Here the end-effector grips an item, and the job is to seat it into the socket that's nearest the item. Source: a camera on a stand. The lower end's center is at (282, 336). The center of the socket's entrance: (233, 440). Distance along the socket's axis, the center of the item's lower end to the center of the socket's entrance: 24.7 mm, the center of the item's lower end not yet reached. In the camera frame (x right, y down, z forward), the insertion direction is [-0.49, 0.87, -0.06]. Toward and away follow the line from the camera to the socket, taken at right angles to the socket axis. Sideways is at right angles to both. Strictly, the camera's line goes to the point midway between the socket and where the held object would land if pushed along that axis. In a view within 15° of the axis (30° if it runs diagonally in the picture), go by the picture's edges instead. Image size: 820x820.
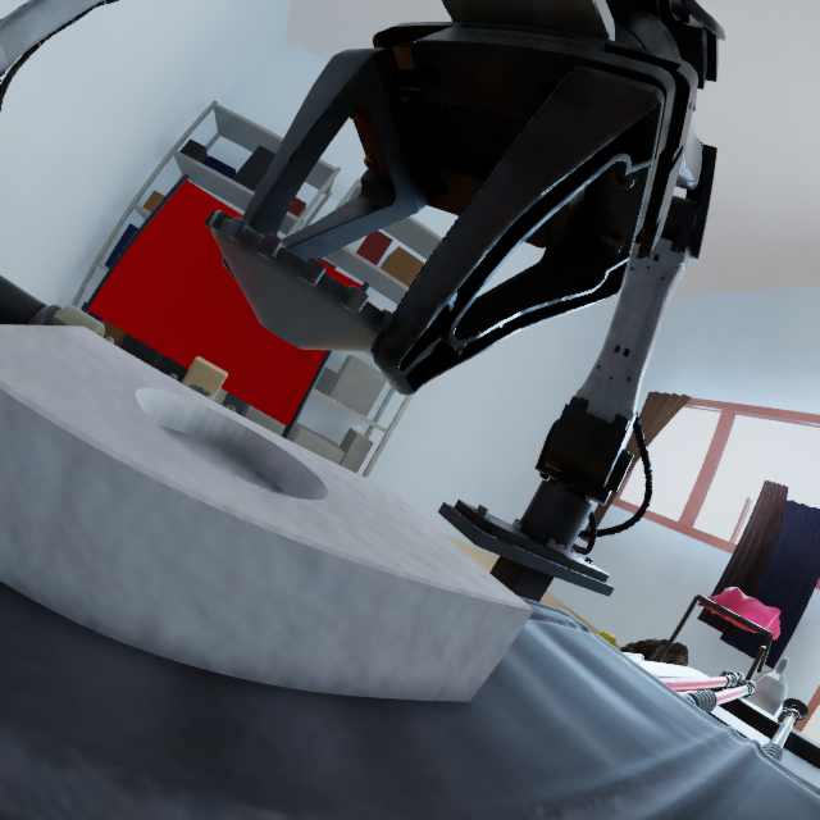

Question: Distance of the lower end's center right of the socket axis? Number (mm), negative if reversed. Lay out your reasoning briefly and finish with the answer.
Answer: Lower end at (282, 336), socket at (233, 440)
Gap along the axis ≈ 24.7 mm
Pushed straight in, it lands at (227, 436)
Its miss has a component of 7.4 px left
Scale that way ≈ 4.54 px/mm
Offset = 7.4 / 4.54 = 1.6 mm
=> -1.6
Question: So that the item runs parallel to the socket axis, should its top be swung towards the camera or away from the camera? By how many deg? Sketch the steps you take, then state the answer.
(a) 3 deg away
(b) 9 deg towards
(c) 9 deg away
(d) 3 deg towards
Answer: Lower end at (282, 336)
10 mm back along its center line: (306, 296)
If it were straight, that would be at (305, 296)
The difference has a component of 1.2 px towards the camera
At about 0.79 px/mm, that's 1.2 / 0.79 = 1.5 mm
Its top leans asin(1.5 / 10) = 9° that way, so its lower end points away from the camera
=> c
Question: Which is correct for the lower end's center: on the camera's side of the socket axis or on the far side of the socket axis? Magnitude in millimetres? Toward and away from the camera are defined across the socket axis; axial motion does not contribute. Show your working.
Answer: Lower end at (282, 336), socket at (233, 440)
Gap along the axis ≈ 24.7 mm
Pushed straight in, it lands at (227, 436)
Its miss has a component of 1.1 px away from the camera
Scale that way ≈ 0.96 px/mm
Offset = 1.1 / 0.96 = 1.1 mm
=> far side, 1.1 mm
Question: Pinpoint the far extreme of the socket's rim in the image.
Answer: (241, 423)
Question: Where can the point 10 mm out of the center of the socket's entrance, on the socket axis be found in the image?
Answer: (254, 399)
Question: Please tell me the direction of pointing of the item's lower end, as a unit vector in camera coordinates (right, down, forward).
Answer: [-0.54, 0.84, 0.08]
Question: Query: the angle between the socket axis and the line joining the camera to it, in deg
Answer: 78 deg
